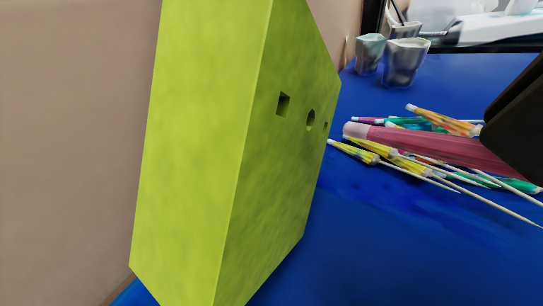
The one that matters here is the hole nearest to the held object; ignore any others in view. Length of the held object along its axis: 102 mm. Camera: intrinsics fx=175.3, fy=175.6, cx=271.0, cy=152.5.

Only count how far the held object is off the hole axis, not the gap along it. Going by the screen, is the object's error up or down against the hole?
The error is down on the screen.
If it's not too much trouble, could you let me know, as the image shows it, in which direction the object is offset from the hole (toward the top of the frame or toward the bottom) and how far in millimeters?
Toward the bottom of the frame, 0.9 mm
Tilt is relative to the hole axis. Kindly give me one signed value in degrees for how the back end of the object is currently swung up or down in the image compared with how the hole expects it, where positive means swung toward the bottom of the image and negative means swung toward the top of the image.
+2°
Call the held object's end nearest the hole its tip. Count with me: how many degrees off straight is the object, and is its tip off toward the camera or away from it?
12 degrees, away from the camera.
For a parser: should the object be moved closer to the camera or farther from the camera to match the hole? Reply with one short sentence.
It should be moved farther from the camera.
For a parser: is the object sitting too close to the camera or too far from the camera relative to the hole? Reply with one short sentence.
It is too close to the camera.
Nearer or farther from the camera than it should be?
nearer
